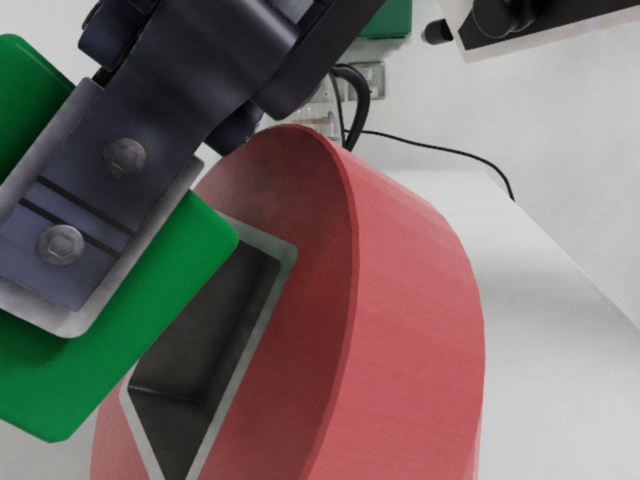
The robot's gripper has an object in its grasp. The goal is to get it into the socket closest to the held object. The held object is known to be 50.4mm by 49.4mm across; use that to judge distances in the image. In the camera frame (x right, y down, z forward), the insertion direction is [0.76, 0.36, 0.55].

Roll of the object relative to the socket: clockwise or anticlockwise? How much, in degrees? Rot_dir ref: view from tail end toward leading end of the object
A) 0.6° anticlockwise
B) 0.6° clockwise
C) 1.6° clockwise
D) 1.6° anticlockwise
C
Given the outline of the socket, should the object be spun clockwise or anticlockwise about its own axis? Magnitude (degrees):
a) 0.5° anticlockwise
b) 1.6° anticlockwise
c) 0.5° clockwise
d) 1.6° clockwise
b
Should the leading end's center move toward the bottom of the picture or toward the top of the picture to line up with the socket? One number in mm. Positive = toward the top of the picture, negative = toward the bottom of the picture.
-3.7
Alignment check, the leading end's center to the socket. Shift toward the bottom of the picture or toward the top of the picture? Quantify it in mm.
down, 3.7 mm
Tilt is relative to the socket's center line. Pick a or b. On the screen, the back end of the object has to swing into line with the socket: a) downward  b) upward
a
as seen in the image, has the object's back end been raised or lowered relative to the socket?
it's been raised.
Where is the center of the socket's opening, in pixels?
(191, 335)
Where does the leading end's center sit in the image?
(140, 303)
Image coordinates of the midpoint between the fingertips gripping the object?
(22, 284)
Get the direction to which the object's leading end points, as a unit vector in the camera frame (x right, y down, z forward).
[0.63, 0.63, 0.45]
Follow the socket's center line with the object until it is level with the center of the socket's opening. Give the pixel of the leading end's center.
(194, 320)
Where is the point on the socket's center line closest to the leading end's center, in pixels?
(135, 320)
